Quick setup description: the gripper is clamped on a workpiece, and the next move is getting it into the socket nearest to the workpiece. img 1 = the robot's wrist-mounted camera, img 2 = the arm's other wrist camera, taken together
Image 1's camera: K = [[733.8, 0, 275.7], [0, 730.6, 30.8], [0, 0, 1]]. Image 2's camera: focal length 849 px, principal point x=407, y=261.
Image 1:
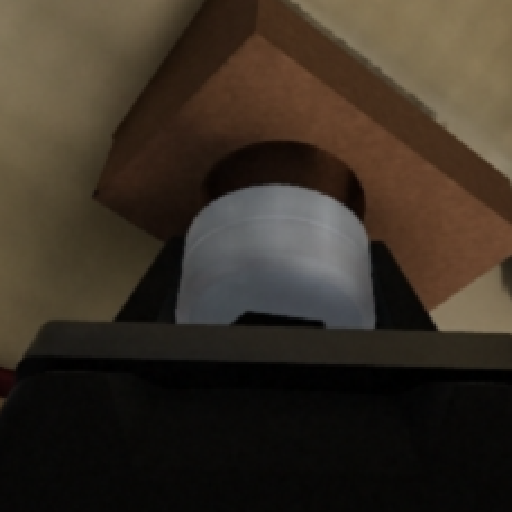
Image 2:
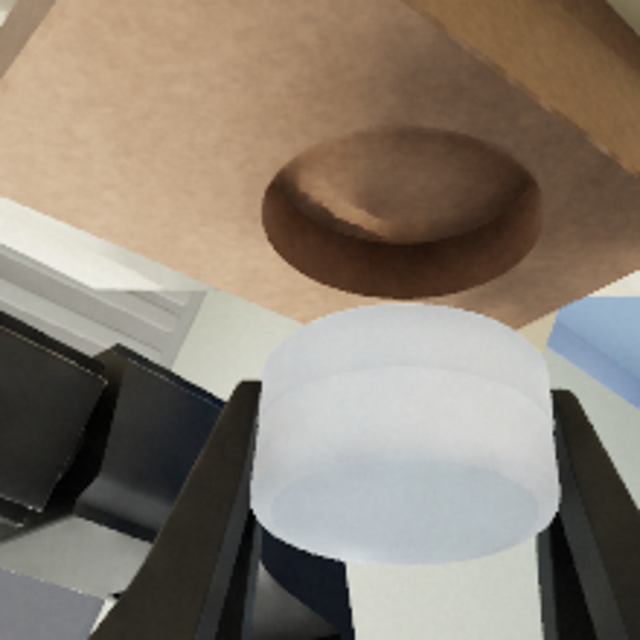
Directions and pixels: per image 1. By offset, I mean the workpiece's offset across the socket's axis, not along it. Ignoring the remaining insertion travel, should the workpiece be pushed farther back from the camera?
Yes.
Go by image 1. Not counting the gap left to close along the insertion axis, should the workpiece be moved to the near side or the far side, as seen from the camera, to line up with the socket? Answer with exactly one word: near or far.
far
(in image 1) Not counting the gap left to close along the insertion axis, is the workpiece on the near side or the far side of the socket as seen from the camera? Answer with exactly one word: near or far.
near
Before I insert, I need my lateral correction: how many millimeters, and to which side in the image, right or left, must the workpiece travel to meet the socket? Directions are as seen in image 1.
1 mm, right
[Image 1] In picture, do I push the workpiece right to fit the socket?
Yes
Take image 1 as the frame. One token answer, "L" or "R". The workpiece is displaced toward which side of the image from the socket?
L
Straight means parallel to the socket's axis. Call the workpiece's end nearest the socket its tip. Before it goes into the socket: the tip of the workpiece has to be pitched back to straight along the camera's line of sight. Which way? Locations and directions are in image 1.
Away from the lens
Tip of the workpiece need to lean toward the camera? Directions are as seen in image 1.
No
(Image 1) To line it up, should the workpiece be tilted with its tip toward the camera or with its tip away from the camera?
Tilt it 3.7° with its tip away from the camera.
